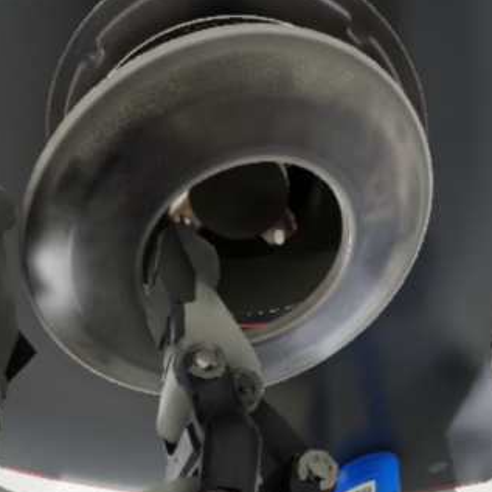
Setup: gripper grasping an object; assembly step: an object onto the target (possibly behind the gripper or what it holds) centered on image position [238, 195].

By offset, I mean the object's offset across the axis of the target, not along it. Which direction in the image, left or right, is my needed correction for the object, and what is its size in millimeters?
Left, 2.7 mm
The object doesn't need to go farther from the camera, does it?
Yes, it does.
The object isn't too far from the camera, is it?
No, it isn't.
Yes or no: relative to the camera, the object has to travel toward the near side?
No
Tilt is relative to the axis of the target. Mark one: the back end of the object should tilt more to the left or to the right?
left
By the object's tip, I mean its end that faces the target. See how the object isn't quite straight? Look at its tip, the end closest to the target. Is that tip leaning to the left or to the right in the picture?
Left
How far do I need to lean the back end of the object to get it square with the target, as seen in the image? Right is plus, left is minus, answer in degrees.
-17°
